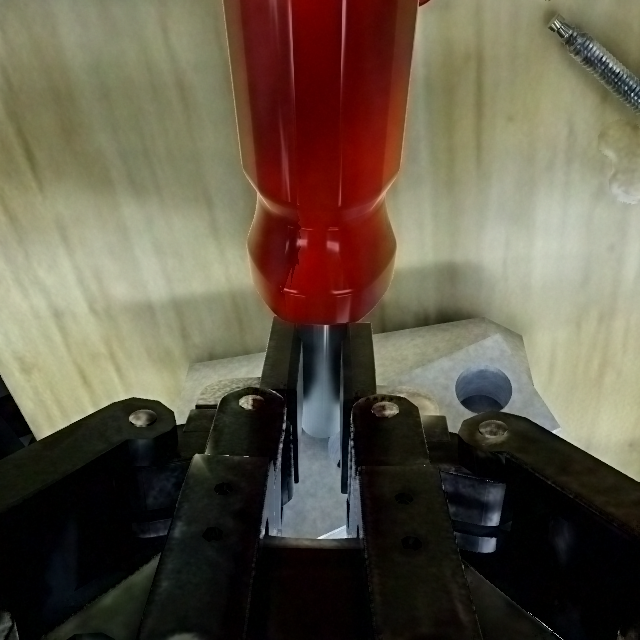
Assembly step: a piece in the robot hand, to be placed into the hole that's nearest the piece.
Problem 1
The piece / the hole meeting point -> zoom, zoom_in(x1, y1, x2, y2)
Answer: zoom_in(210, 310, 420, 520)
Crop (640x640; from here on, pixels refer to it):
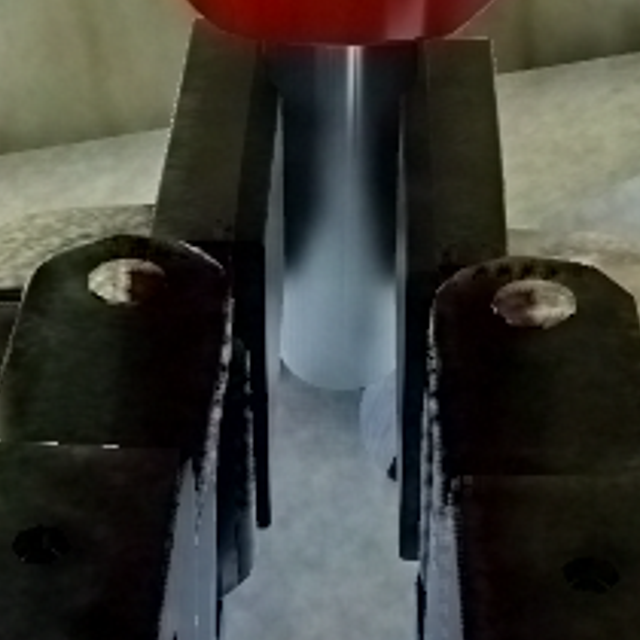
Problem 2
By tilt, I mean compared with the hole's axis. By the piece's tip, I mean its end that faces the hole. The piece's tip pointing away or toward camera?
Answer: toward
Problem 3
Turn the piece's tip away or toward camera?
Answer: away
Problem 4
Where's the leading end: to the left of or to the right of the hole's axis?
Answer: Left
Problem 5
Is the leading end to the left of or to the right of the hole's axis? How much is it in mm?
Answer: 7 mm left
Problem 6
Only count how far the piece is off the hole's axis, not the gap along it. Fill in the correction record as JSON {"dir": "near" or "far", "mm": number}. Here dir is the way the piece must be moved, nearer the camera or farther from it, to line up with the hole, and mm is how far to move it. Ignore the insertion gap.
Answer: {"dir": "near", "mm": 8}
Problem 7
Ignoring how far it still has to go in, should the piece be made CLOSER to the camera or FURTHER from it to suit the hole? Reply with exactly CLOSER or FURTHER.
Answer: CLOSER
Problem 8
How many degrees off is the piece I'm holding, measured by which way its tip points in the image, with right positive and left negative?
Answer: -9°
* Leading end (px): [342, 338]
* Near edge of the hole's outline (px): [468, 492]
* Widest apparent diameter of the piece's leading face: 133 px
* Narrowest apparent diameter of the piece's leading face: 110 px
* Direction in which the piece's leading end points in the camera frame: [0.00, 0.67, 0.74]
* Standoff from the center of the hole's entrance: 3 mm
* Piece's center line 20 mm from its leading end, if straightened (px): [307, 229]
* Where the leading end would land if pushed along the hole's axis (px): [346, 350]
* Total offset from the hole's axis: 10 mm
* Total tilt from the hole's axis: 12°
